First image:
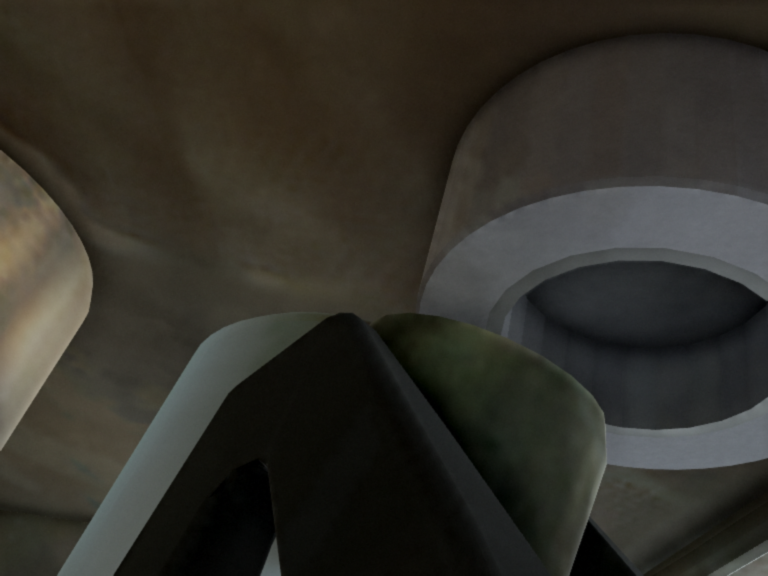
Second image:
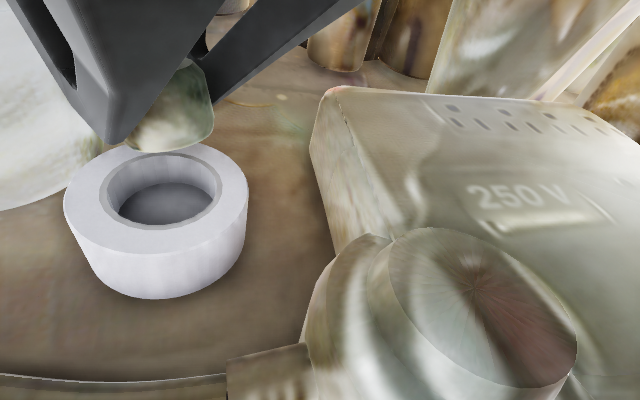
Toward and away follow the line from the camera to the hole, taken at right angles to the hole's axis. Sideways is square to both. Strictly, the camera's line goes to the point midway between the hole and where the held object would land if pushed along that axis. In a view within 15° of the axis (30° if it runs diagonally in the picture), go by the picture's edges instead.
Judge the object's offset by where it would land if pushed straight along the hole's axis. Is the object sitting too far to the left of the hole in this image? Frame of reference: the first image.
Yes

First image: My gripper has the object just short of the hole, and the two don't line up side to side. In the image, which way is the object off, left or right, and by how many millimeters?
Left, 13.4 mm

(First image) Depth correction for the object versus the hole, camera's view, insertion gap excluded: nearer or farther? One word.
farther

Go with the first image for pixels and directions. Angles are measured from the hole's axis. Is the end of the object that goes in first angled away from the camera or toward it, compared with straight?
toward

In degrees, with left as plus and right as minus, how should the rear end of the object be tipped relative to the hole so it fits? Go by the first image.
-13°

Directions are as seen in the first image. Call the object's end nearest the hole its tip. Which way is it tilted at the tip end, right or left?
right

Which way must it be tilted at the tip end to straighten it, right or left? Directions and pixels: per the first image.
left
